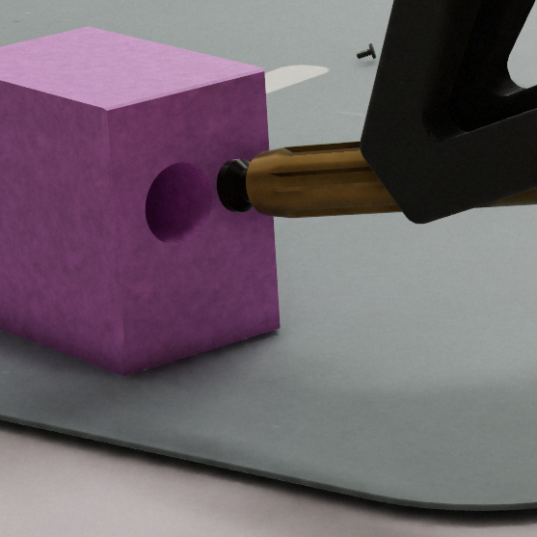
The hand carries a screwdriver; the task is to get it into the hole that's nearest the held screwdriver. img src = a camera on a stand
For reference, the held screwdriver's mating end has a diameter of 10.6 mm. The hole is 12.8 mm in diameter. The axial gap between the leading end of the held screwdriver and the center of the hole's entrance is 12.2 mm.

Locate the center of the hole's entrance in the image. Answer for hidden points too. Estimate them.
[179, 203]
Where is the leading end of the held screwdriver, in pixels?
[233, 186]
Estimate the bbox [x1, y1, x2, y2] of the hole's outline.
[145, 162, 212, 244]
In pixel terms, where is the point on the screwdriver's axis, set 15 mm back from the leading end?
[308, 181]
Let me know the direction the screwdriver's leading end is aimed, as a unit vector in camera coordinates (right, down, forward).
[-0.69, 0.04, 0.72]
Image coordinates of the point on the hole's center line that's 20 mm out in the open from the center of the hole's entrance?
[260, 228]
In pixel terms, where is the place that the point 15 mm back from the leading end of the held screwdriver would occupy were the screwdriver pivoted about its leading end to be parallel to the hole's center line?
[296, 204]
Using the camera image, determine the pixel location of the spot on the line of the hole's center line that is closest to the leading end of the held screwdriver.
[227, 218]
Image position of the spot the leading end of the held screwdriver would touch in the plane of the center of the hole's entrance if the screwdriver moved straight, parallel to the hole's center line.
[184, 171]
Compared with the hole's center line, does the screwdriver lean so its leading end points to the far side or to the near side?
near side
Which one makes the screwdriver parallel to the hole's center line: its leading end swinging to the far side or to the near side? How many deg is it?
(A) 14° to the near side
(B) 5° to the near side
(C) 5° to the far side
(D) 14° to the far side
C
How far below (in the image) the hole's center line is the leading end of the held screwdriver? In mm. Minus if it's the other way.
-4.9
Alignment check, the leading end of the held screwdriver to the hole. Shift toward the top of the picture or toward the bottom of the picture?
down
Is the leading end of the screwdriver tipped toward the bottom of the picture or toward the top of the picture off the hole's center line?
down
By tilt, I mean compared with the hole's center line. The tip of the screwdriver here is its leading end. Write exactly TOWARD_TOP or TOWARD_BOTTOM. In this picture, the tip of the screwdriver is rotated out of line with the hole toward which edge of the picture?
TOWARD_BOTTOM
